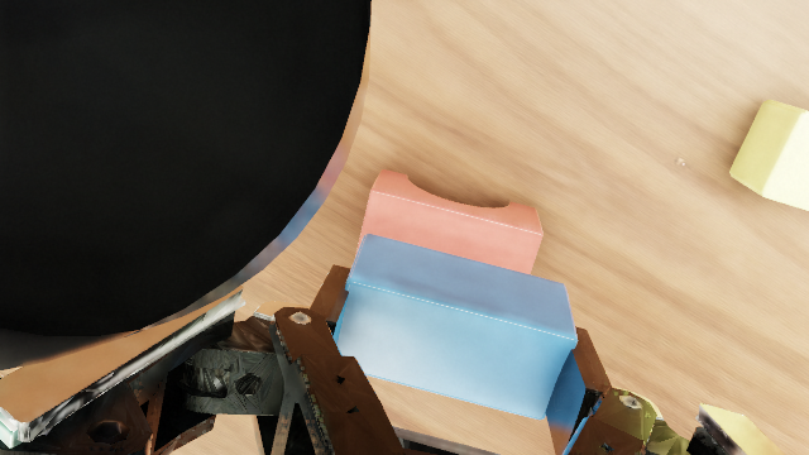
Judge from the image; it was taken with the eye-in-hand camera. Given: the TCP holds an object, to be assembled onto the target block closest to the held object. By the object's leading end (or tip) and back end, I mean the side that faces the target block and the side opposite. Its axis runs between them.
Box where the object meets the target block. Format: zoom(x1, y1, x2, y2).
zoom(270, 110, 610, 450)
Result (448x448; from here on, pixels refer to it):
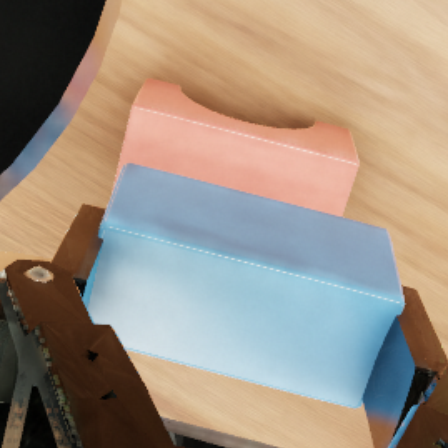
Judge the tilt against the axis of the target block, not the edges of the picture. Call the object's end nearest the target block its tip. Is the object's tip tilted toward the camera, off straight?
Yes.
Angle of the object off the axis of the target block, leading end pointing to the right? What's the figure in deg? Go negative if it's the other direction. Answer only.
1
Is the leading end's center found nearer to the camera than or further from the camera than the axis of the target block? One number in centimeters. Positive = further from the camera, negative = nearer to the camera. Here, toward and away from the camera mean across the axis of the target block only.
0.24
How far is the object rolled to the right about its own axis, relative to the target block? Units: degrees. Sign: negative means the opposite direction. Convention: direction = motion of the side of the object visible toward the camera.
1
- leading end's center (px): (241, 246)
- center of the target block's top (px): (232, 184)
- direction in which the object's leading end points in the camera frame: [0.11, -0.42, 0.90]
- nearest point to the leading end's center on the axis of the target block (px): (227, 235)
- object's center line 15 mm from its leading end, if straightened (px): (239, 276)
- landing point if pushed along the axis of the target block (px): (243, 194)
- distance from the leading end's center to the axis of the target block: 0.40 cm
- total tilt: 7°
